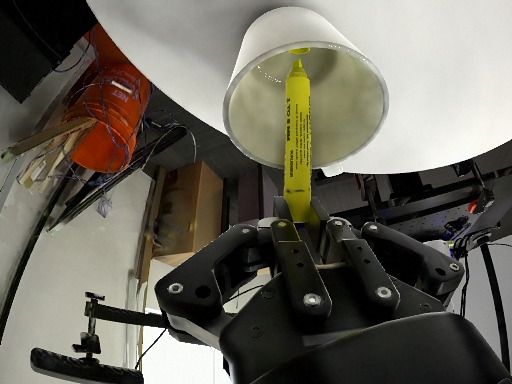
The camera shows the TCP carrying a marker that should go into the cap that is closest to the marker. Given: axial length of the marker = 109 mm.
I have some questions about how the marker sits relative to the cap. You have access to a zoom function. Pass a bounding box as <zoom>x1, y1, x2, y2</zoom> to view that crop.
<zoom>250, 0, 350, 100</zoom>
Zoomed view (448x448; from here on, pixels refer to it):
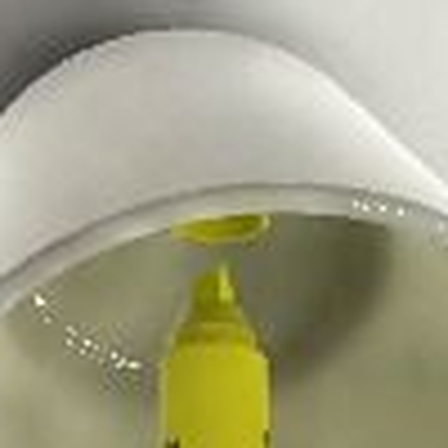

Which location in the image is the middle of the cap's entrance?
(214, 222)

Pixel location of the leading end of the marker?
(213, 266)

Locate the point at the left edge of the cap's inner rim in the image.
(165, 222)

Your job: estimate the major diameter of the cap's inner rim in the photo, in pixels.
96 px

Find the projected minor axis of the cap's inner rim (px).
39 px

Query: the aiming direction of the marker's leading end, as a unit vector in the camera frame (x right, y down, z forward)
[0.01, -1.00, -0.08]

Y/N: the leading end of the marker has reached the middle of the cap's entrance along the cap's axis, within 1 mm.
No

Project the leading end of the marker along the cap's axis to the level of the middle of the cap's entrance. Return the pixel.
(212, 228)

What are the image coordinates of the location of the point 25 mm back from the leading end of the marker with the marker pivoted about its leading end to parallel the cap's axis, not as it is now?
(216, 418)

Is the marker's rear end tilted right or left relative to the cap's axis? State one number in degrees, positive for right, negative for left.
0
